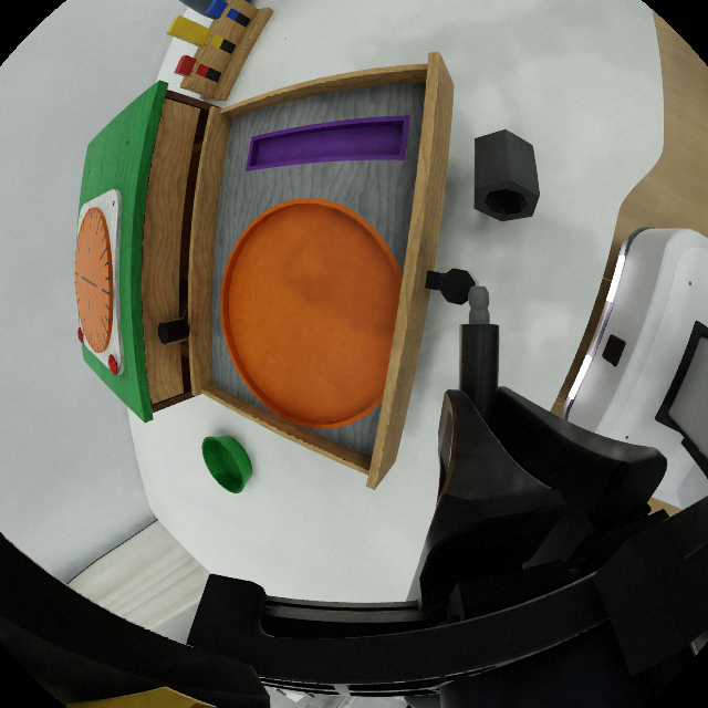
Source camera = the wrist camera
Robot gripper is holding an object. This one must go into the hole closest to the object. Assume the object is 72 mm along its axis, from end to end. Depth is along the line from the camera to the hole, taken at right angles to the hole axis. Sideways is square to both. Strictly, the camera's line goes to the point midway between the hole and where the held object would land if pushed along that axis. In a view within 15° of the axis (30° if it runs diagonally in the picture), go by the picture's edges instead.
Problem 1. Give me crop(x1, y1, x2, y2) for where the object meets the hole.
crop(270, 80, 650, 460)
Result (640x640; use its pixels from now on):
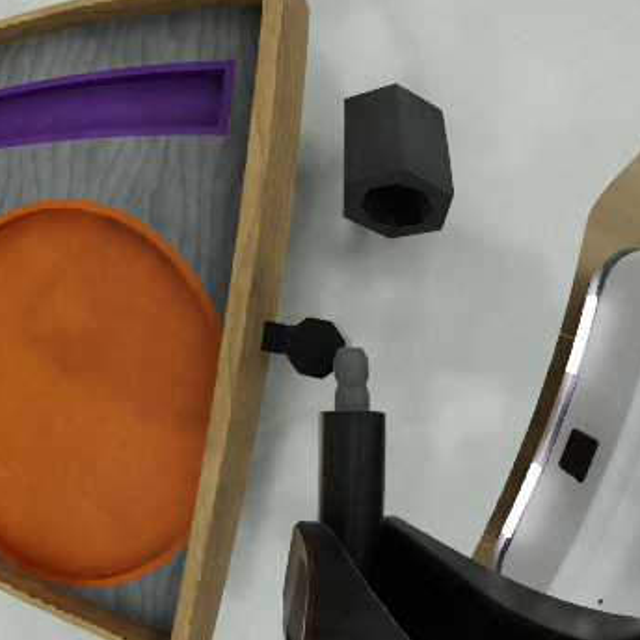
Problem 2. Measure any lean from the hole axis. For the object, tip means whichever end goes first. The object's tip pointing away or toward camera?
toward
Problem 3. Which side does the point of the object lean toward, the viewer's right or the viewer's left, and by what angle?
The viewer's left, 6.0°
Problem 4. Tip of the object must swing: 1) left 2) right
2
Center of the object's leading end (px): (350, 348)
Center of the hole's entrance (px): (396, 206)
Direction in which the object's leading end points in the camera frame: [0.00, -1.00, -0.05]
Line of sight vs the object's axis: 81.0 degrees
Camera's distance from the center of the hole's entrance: 14.5 cm
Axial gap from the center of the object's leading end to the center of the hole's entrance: 42.5 mm
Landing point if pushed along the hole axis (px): (356, 195)
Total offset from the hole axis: 11.0 mm
